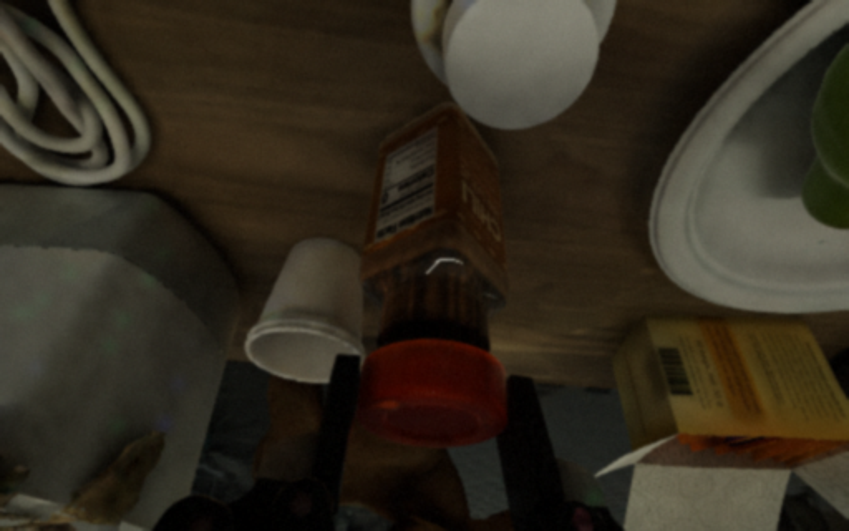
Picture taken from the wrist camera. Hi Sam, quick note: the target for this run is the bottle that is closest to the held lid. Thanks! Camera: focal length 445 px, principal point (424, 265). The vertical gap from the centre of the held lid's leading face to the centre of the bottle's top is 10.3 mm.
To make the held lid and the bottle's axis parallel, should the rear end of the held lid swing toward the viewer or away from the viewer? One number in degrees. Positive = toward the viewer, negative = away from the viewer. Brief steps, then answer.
Leading end at (433, 375)
10 mm back along its center line: (432, 406)
If it were straight, that would be at (432, 406)
The difference has a component of 0.1 px toward the viewer
At about 1.29 px/mm, that's 0.1 / 1.29 = 0.1 mm
Its rear end leans asin(0.1 / 10) = 1° that way, so its leading end points away from the viewer
So: -1
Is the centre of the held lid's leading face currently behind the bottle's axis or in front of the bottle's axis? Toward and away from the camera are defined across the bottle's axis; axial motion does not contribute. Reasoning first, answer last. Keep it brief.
Leading end at (433, 375), bottle at (433, 347)
Gap along the axis ≈ 10.3 mm
Pushed straight on, it lands at (433, 345)
Its miss has a component of 2.6 px toward the viewer
Scale that way ≈ 1.49 px/mm
Offset = 2.6 / 1.49 = 1.7 mm
So: in front
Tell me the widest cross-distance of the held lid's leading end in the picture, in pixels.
144 px
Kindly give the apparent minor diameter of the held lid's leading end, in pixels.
64 px
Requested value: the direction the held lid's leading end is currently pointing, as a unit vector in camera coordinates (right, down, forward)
[0.04, -0.77, 0.63]
